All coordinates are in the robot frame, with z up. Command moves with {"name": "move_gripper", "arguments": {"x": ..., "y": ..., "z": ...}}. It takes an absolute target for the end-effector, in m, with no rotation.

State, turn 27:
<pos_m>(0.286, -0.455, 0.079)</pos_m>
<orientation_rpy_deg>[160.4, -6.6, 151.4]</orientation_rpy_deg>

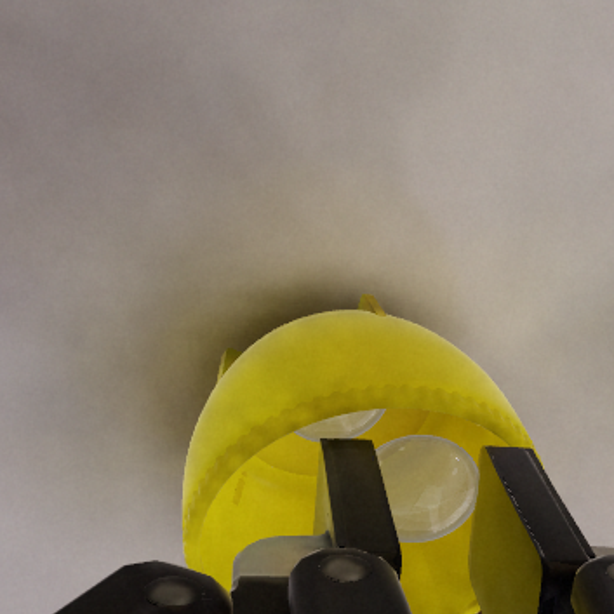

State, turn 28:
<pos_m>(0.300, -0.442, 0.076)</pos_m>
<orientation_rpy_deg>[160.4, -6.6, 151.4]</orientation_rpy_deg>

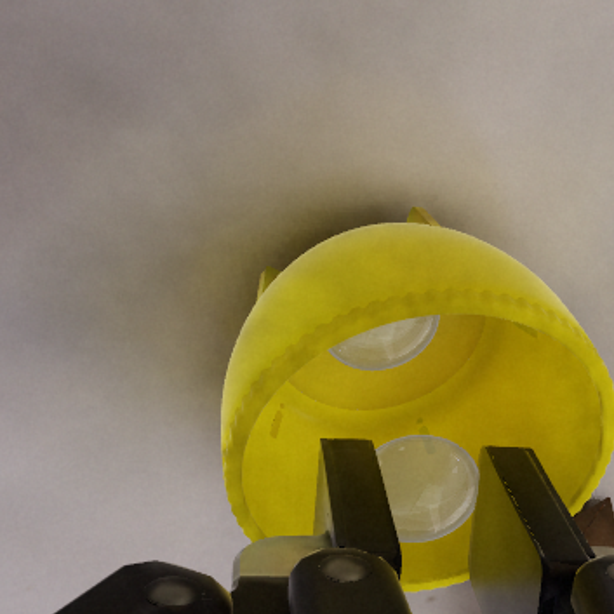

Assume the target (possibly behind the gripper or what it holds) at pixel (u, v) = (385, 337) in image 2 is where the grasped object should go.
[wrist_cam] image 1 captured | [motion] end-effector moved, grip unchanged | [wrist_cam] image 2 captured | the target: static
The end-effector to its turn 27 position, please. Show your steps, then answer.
Now at (0.300, -0.442, 0.076)
Move by (-0.014, -0.013, 0.003)
x: 0.300 - 0.014 = 0.286
y: -0.442 - 0.013 = -0.455
z: 0.076 + 0.003 = 0.079
Answer: {"name": "move_gripper", "arguments": {"x": 0.286, "y": -0.455, "z": 0.079}}
